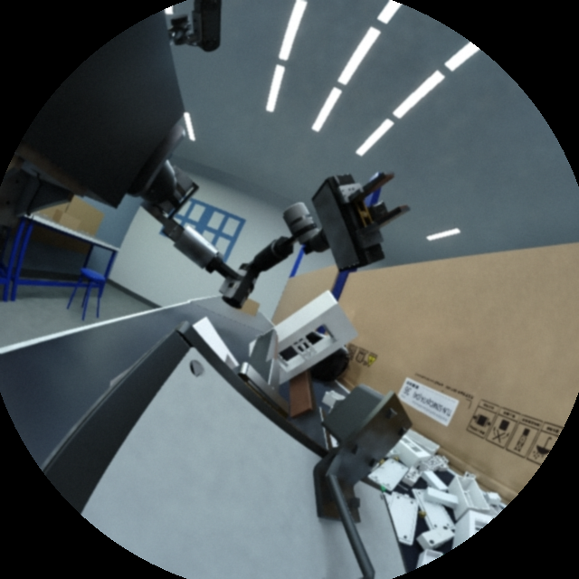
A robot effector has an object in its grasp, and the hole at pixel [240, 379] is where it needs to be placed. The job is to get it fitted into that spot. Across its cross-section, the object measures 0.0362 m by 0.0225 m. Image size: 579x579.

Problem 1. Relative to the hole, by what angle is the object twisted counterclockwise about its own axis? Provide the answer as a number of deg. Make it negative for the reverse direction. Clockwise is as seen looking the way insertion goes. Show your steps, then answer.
Across its leading end, its midline runs from (247, 352) to (276, 378)
Matched to the hole, that would run from (248, 349) to (276, 381)
So it's rolled about 13° counterclockwise
Answer: 13

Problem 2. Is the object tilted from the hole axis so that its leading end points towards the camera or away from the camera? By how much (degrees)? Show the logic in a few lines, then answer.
If it were straight, the object would be seen about 79° from end-on
It's seen about 66° from end-on
Its tail end leans 79 - 66 = 13° towards the camera, so its leading end points away from the camera
Answer: Away, 13°

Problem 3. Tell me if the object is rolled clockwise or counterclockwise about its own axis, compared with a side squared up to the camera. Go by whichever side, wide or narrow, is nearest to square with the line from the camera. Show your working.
Across its leading end, its midline runs from (247, 352) to (276, 378)
Square to the camera, that would run from (251, 347) to (274, 384)
So it's rolled about 32° counterclockwise
Answer: Counterclockwise
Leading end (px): (262, 366)
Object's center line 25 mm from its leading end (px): (287, 350)
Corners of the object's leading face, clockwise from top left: (249, 344), (275, 370), (276, 387), (246, 360)
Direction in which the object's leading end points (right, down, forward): [-0.81, 0.58, 0.12]
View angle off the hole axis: 72°
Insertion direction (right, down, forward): [-0.84, 0.53, -0.11]

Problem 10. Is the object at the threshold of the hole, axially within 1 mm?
No
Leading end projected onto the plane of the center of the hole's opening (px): (244, 376)
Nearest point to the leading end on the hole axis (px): (259, 368)
